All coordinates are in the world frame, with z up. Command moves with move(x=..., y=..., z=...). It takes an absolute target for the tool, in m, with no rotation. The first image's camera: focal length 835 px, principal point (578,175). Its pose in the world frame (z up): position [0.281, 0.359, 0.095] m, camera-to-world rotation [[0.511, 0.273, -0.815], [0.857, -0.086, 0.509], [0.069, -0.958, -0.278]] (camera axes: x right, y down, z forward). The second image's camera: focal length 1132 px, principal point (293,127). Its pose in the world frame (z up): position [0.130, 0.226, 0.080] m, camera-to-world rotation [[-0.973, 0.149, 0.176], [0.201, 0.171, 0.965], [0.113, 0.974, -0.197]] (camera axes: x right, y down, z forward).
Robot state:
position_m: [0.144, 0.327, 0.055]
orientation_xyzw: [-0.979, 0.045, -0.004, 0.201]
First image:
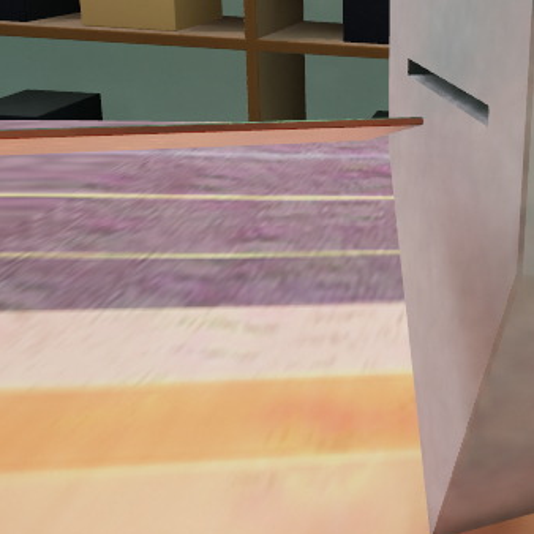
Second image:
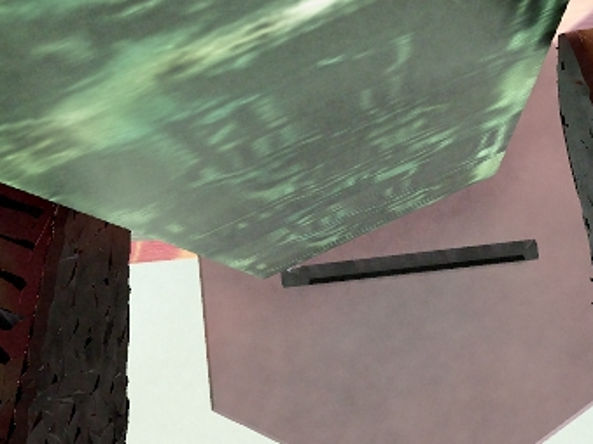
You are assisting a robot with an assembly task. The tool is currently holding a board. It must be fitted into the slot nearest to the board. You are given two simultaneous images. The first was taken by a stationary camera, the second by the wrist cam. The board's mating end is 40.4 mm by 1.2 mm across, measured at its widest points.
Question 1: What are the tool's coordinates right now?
[0.144, 0.327, 0.055]

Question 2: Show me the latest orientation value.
[-0.979, 0.045, -0.004, 0.201]

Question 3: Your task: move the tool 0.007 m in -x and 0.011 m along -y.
move(x=0.137, y=0.316, z=0.055)

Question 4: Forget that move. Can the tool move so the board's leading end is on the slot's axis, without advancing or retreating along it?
move(x=0.141, y=0.327, z=0.061)
